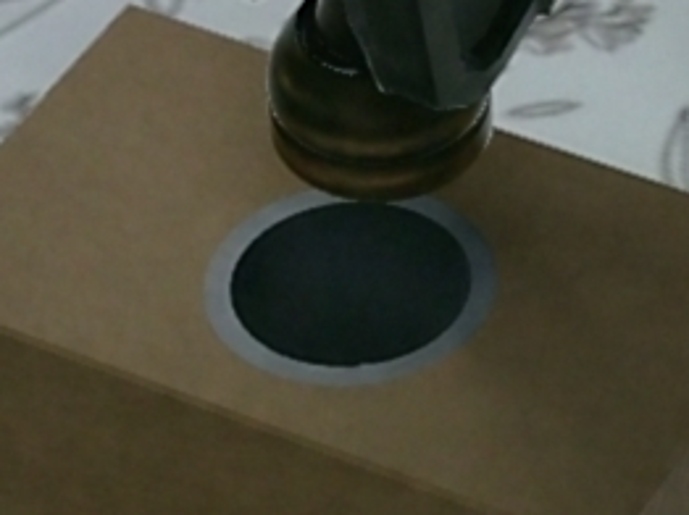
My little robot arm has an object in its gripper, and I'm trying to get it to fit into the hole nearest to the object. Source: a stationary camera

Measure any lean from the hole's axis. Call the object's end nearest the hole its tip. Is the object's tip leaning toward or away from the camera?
It's leaning away from the camera.
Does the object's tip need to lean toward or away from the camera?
It needs to lean toward the camera.
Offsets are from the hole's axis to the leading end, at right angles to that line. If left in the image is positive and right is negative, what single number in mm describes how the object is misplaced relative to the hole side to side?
-3.1 mm
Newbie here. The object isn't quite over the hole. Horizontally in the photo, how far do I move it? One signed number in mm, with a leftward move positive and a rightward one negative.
+3.1 mm
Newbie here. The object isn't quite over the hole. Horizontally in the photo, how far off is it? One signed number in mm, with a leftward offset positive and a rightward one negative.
-3.1 mm
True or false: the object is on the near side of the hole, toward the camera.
False
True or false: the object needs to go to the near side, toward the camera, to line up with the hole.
True
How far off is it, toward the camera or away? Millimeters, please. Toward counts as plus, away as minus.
-7.5 mm
